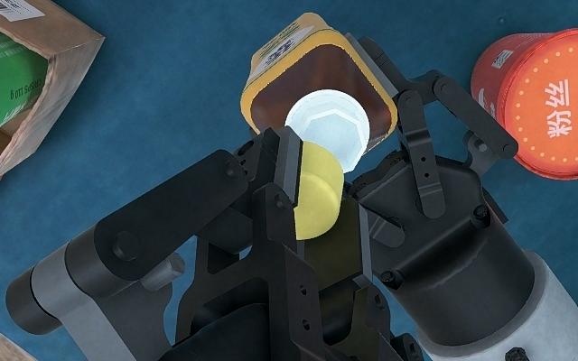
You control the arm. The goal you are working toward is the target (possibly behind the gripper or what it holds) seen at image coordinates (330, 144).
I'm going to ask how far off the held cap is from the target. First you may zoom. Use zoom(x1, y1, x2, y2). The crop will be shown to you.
zoom(190, 60, 400, 270)
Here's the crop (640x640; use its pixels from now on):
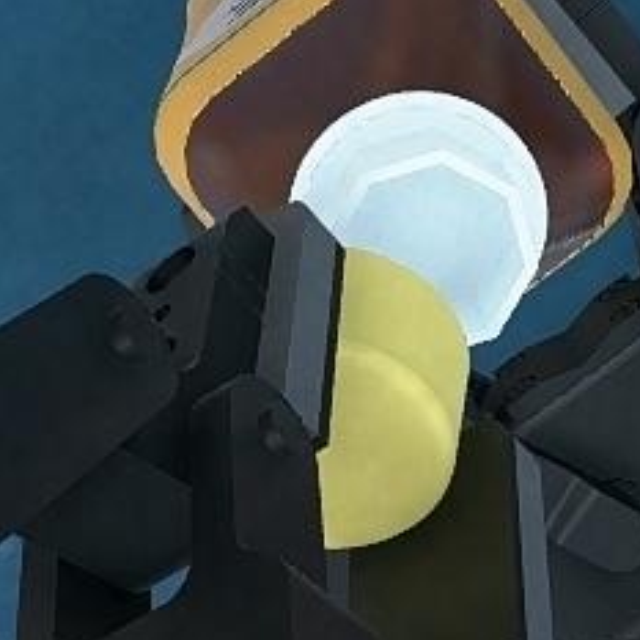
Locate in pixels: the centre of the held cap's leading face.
(335, 354)
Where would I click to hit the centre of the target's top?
(429, 257)
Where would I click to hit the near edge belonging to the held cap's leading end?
(297, 246)
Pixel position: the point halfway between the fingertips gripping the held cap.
(347, 405)
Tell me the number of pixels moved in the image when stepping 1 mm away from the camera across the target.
8.2
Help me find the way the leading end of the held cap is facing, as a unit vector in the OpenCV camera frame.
[0.15, -0.62, 0.77]
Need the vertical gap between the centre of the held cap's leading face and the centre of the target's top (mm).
6 mm
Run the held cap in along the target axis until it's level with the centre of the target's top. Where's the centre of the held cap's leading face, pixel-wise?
(333, 337)
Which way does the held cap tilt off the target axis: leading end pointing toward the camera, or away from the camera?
toward
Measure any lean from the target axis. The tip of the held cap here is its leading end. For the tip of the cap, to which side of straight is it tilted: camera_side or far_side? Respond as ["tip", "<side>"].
["tip", "camera_side"]
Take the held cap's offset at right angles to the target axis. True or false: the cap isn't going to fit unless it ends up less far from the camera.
True
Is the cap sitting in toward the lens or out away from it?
out
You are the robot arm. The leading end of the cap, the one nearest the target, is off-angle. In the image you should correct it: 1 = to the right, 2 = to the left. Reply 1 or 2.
2
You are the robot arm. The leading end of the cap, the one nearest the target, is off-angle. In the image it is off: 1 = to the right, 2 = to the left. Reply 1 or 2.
1
